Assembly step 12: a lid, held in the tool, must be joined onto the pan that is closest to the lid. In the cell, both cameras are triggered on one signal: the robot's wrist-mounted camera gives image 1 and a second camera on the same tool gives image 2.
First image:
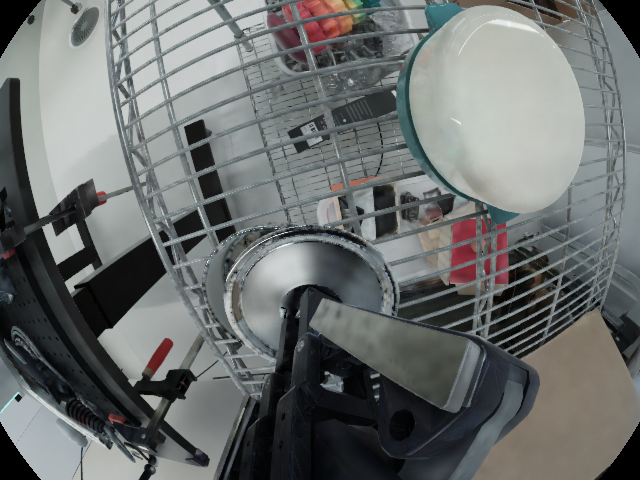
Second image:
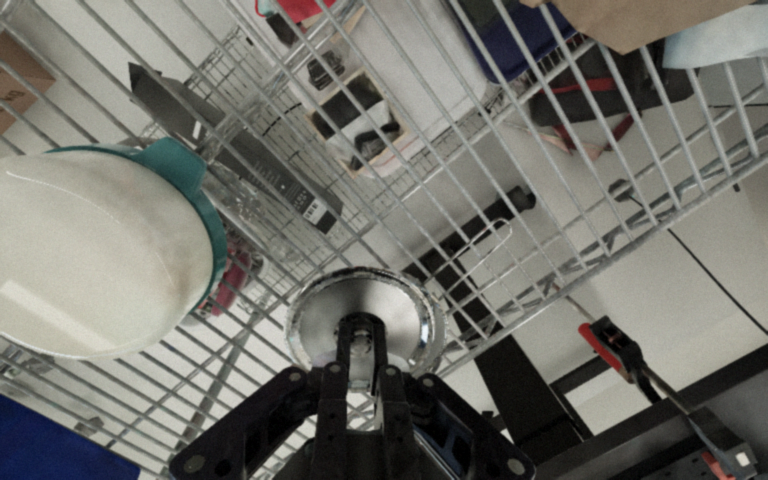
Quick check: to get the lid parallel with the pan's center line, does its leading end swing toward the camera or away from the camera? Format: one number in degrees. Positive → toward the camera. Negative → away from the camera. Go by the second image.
1
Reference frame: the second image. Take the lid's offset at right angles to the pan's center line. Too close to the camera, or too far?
Too close.
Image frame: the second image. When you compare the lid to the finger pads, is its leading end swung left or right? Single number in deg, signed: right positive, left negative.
1
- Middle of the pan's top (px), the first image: (274, 301)
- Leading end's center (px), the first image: (311, 307)
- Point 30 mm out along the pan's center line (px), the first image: (266, 332)
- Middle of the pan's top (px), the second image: (383, 338)
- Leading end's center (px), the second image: (360, 331)
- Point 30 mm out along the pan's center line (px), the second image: (385, 369)
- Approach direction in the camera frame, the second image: [-0.06, -0.36, 0.93]
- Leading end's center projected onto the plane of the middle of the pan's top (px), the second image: (360, 317)
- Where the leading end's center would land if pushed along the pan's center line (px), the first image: (311, 293)
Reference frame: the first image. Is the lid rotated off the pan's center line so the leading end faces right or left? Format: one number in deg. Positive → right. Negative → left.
-1
